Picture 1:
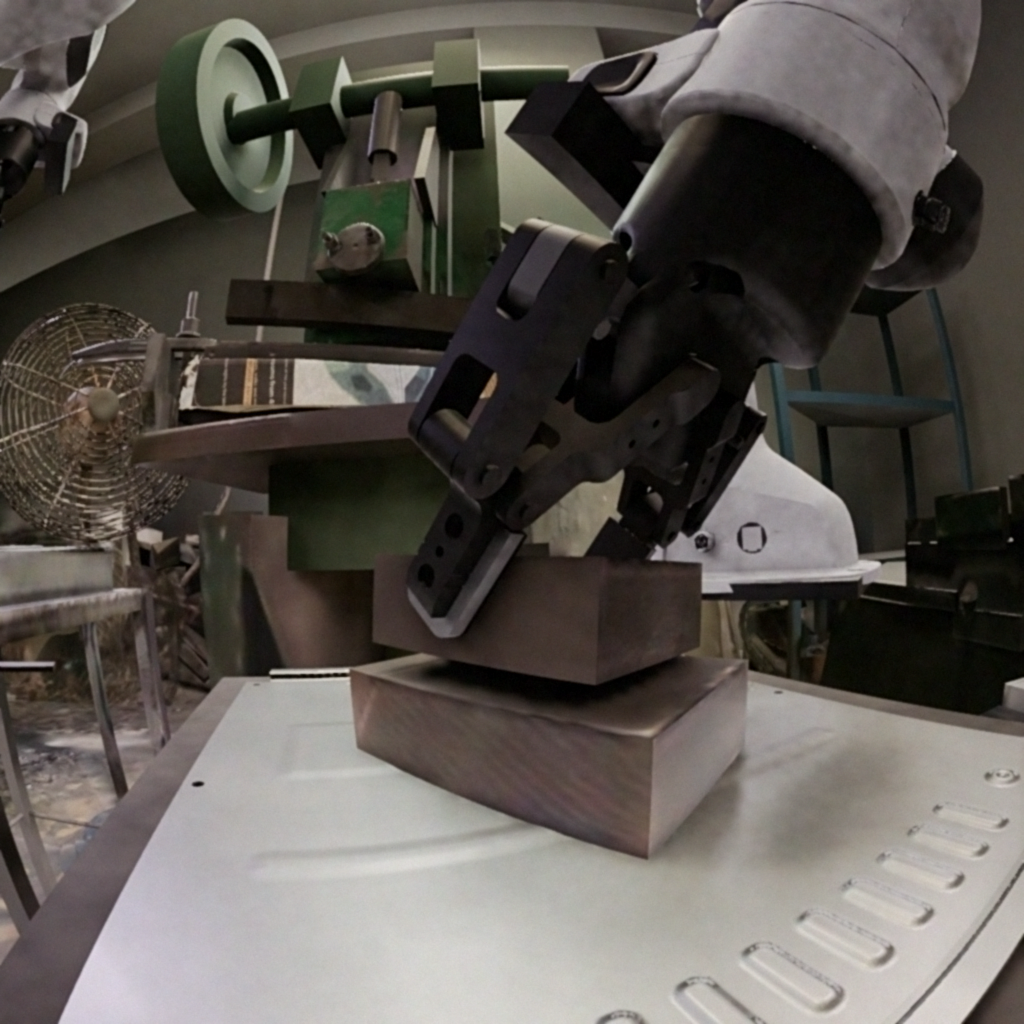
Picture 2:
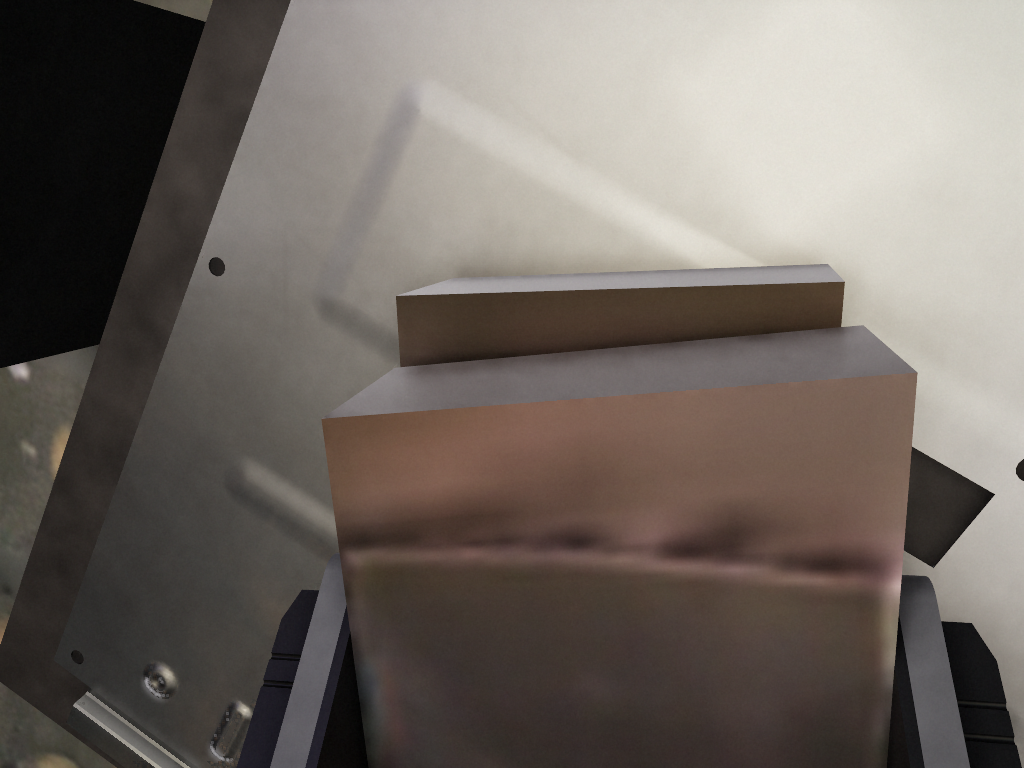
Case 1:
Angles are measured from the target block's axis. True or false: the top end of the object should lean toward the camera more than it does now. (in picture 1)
True
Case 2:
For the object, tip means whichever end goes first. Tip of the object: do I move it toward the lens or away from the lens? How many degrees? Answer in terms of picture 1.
Away from the lens, 3°
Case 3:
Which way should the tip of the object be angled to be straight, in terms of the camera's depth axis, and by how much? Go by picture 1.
Away from the camera, 3°
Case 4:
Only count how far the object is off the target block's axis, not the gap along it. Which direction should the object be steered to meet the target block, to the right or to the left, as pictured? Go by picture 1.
It should be steered to the right.
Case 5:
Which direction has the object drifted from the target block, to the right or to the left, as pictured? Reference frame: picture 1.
It has drifted to the left.
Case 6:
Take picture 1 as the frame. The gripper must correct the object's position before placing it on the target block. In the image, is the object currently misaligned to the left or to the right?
To the left
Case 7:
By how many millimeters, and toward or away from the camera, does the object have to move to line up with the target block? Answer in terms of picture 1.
7 mm toward the camera.
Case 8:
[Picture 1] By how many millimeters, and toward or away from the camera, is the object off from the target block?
7 mm away from the camera.
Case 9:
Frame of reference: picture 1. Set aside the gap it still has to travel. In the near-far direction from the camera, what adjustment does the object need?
Move it nearer the camera.
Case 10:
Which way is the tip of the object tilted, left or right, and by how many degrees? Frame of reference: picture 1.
Left, 4 degrees
